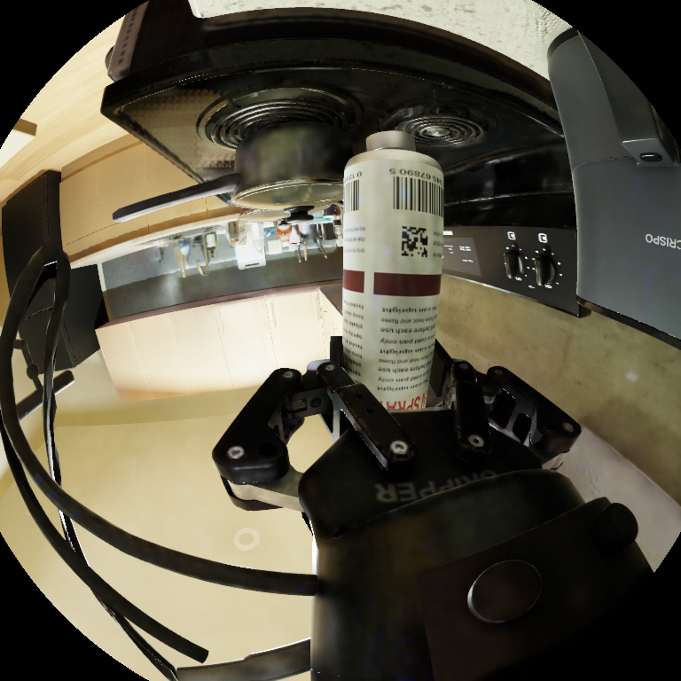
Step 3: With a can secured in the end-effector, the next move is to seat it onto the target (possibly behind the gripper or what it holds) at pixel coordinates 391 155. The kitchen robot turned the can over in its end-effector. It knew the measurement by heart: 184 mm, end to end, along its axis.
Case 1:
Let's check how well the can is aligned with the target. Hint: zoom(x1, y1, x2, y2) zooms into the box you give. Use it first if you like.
zoom(250, 80, 530, 360)
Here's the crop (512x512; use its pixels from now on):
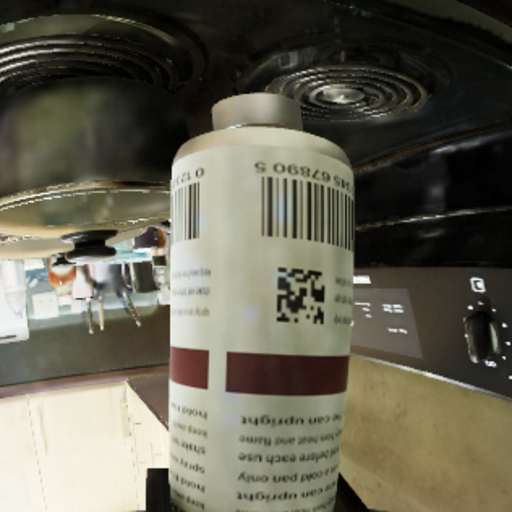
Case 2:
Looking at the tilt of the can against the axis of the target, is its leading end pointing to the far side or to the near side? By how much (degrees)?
Far side, 3°
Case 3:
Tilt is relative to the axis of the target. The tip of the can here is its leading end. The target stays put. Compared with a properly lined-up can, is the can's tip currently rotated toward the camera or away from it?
The tip is rotated 3° away from the camera.
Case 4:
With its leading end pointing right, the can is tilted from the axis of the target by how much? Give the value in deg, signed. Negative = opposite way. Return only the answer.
4
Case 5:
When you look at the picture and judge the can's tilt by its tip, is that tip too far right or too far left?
The tip is too far right.
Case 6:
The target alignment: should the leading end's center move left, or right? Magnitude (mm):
Left, 0.5 mm
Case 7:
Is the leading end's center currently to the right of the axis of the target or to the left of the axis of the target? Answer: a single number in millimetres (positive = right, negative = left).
0.5
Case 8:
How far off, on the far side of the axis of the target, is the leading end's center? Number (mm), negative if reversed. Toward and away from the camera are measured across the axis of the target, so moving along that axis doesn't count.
1.8
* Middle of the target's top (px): [259, 137]
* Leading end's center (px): [262, 155]
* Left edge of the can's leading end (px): [177, 156]
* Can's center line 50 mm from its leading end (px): [261, 317]
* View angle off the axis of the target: 72°
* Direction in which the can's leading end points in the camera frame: [0.01, -0.95, -0.32]
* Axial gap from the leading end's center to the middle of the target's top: 5.4 mm
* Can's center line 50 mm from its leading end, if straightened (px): [274, 317]
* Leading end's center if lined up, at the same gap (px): [260, 154]
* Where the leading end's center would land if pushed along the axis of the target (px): [260, 139]
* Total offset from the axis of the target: 1.9 mm
